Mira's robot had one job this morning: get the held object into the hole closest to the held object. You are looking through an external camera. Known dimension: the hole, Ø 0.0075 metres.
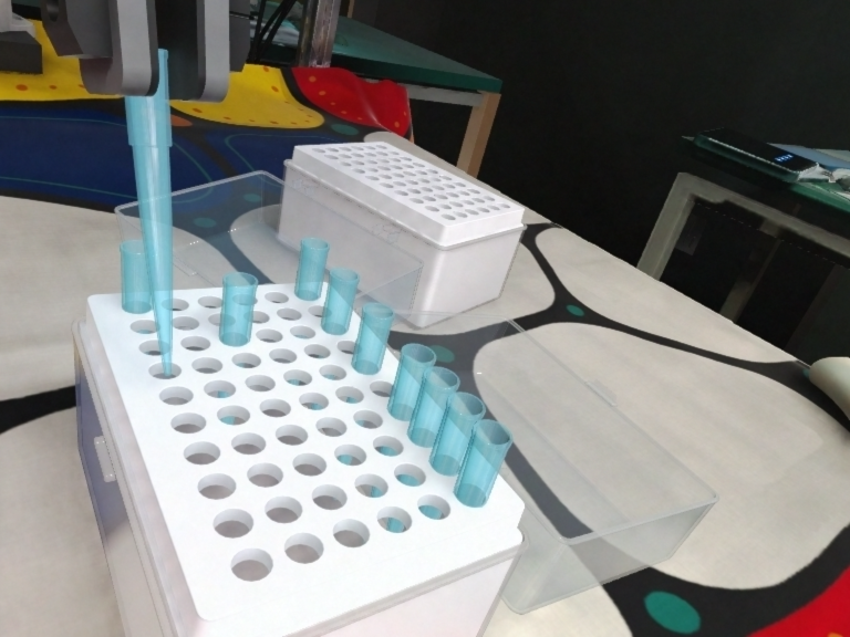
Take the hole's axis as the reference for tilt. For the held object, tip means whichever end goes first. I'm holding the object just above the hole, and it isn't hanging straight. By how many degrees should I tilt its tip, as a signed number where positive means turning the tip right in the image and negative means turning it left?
-7°
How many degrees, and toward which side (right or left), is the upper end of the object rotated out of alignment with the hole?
7° to the left
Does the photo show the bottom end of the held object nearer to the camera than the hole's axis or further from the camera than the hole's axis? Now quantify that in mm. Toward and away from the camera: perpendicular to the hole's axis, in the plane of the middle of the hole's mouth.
nearer, 1.1 mm
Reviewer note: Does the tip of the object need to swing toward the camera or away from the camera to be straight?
The tip needs to swing 15° away from the camera.
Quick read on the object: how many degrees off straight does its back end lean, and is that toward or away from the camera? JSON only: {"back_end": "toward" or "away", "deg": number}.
{"back_end": "away", "deg": 15}
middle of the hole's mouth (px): (176, 394)
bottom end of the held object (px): (167, 374)
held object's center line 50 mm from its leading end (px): (151, 155)
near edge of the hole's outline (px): (175, 404)
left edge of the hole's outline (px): (159, 394)
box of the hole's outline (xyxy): [159, 385, 192, 404]
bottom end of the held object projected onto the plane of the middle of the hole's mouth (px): (166, 397)
